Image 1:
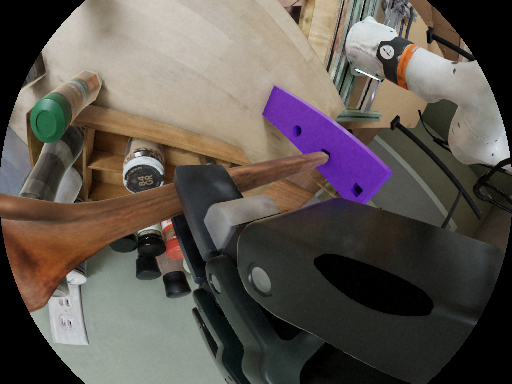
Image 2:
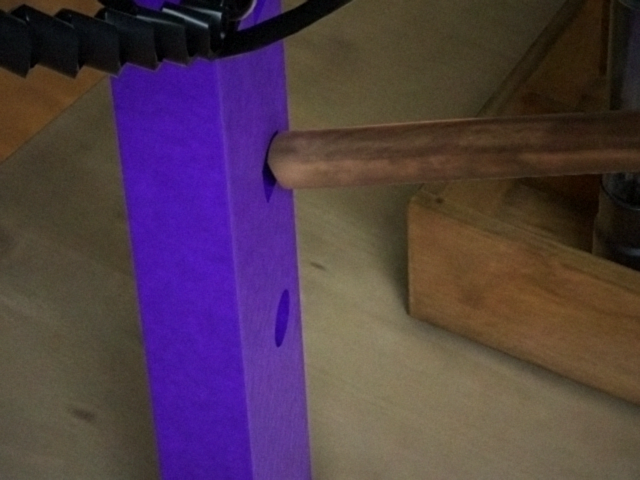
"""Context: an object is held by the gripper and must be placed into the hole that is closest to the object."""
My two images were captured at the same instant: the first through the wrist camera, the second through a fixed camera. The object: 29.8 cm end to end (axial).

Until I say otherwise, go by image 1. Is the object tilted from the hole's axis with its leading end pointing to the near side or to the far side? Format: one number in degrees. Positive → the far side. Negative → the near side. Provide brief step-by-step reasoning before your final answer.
Leading end at (323, 157)
50 mm back along its center line: (307, 161)
If it were straight, that would be at (294, 155)
The difference has a component of 11.1 px to the near side
At about 0.75 px/mm, that's 11.1 / 0.75 = 14.8 mm
Its rear end leans asin(14.8 / 50) = 17° that way, so its leading end points to the far side
Answer: 17
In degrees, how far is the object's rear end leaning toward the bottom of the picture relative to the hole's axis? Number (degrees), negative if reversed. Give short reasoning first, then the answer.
Leading end at (323, 157)
50 mm back along its center line: (307, 161)
If it were straight, that would be at (294, 155)
The difference has a component of 4.7 px toward the bottom of the picture
At about 1.01 px/mm, that's 4.7 / 1.01 = 4.7 mm
Its rear end leans asin(4.7 / 50) = 5° that way, so its leading end points toward the top of the picture
Answer: 5
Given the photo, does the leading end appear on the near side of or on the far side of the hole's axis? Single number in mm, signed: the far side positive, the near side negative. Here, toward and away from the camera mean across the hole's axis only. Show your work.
Image 1: leading end at (323, 157), hole at (323, 156)
Image 2: leading end at (279, 160), hole at (271, 166)
Let g be the gap along the axis, d the offset away from image 1's camera, and s the offset downward in image 1
s ≈ 1.8 mm
In image 1 it looks 0.6 mm out along the axis: 0.58 g + 0.82 d - 0.01 s = 0.6
In image 2 it looks 1.9 mm out along the axis: 0.98 g + 0.21 d + 0.05 s = 1.9
Solving: g = 2.0 mm, d = -0.7 mm
Answer: -0.7
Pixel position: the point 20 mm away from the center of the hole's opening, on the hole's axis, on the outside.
(313, 155)
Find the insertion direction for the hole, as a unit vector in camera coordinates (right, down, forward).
[0.84, -0.09, 0.54]
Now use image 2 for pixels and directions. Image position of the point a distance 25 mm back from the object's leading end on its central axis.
(364, 156)
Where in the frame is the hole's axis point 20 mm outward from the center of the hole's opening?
(344, 176)
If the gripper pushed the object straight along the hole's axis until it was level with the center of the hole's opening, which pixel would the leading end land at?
(272, 159)
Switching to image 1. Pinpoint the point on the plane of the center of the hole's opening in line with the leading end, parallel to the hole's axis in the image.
(324, 157)
